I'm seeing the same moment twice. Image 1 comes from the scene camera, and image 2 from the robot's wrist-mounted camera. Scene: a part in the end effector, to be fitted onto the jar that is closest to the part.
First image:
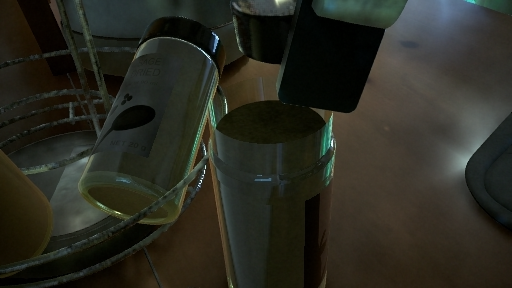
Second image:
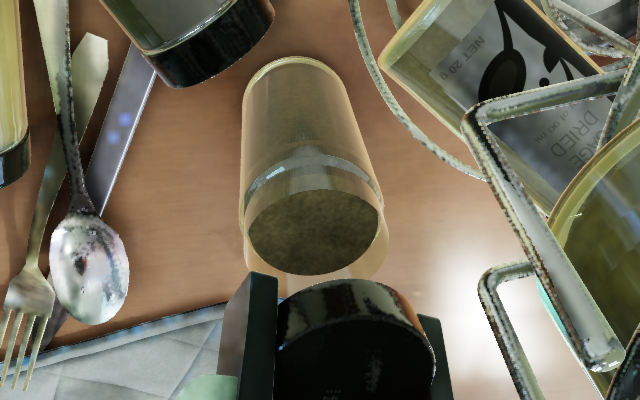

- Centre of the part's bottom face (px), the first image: (308, 31)
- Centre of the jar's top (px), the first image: (270, 129)
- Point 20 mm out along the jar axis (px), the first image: (268, 75)
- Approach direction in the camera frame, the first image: [0.05, 0.80, 0.60]
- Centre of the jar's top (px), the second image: (314, 228)
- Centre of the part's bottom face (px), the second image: (337, 345)
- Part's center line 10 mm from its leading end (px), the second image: (345, 374)
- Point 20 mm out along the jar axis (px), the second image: (321, 277)
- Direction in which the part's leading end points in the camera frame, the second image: [-0.18, -0.49, 0.85]
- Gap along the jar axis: 28.9 mm
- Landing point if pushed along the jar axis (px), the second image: (324, 268)
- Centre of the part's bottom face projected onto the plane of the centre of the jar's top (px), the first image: (306, 111)
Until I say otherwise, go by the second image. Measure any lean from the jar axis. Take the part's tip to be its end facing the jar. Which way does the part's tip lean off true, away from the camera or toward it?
Away
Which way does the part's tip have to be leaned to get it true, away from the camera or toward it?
Toward
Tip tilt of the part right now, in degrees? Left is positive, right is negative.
+5°
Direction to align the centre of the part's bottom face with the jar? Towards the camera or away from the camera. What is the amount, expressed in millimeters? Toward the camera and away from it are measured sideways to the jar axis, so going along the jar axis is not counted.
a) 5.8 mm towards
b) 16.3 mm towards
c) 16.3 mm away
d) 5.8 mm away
b
